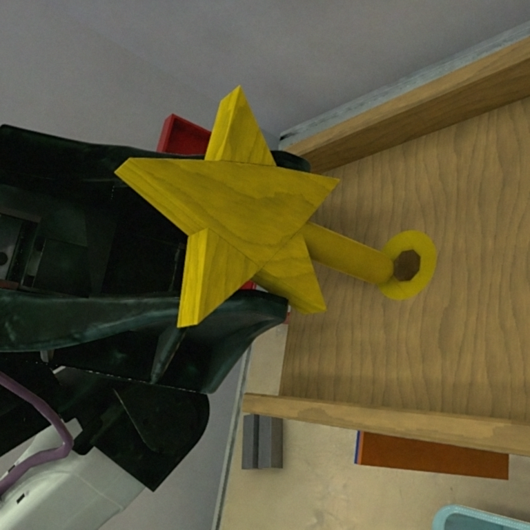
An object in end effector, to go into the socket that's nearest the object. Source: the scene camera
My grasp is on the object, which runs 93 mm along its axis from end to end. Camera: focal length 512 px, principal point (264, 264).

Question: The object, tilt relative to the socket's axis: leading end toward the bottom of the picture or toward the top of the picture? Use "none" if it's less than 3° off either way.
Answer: none
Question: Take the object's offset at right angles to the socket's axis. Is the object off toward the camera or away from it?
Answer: away
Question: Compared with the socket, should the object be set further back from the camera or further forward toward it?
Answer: Further forward
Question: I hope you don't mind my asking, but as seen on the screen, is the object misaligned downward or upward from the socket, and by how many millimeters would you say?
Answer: Downward, 5 mm
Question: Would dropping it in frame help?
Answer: No
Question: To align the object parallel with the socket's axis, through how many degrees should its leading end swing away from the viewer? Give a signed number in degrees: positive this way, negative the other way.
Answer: 4
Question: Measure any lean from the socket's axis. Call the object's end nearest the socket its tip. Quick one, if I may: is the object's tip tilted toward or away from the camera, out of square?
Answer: Toward
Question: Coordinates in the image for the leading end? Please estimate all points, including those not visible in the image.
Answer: (384, 271)
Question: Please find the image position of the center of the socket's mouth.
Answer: (404, 264)
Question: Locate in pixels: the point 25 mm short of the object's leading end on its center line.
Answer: (329, 248)
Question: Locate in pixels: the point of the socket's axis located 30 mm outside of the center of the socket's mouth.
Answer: (343, 234)
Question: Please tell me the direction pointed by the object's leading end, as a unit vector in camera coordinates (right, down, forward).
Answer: [0.81, 0.28, 0.52]
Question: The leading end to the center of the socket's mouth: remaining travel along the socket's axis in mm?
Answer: 2 mm
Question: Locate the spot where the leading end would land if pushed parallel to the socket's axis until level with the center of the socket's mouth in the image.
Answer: (388, 273)
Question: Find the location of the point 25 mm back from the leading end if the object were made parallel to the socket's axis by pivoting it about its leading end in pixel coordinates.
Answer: (333, 247)
